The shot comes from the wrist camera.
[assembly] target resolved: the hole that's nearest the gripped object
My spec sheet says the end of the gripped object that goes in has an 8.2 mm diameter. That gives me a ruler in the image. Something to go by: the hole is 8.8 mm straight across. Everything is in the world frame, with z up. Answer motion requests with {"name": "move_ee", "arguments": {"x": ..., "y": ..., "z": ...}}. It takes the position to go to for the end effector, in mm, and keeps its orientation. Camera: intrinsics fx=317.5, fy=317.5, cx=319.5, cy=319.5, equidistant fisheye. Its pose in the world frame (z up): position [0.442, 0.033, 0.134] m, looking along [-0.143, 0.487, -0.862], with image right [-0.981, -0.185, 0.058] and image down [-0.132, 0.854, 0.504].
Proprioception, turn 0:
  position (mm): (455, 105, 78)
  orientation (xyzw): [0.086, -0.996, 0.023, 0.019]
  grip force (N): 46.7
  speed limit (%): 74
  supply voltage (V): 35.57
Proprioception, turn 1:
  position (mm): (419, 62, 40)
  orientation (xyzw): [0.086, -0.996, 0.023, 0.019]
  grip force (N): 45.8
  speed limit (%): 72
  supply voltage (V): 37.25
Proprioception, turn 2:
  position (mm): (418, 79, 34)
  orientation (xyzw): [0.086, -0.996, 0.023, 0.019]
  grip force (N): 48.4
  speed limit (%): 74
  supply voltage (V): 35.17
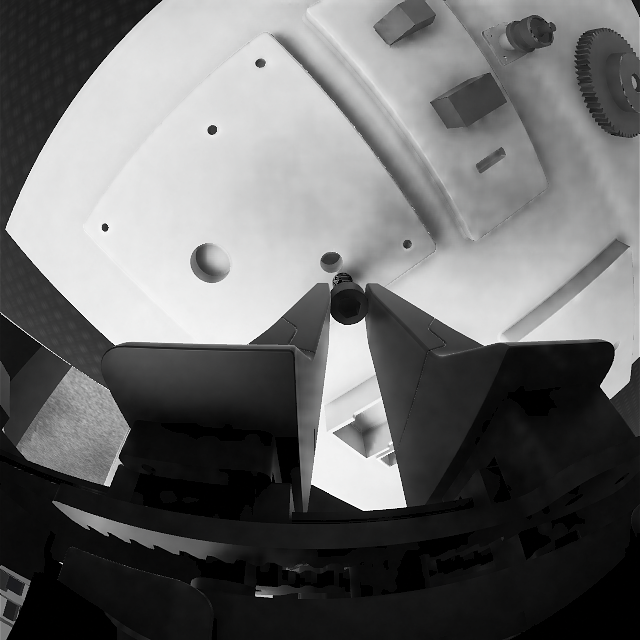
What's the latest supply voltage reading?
35.17 V
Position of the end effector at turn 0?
(455, 105, 78)
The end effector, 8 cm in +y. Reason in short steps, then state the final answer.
Now at (418, 79, 34)
Move by (0, 80, 0)
x: 418 + 0 = 418
y: 79 + 80 = 159
z: 34 + 0 = 34
Answer: {"name": "move_ee", "arguments": {"x": 418, "y": 159, "z": 34}}
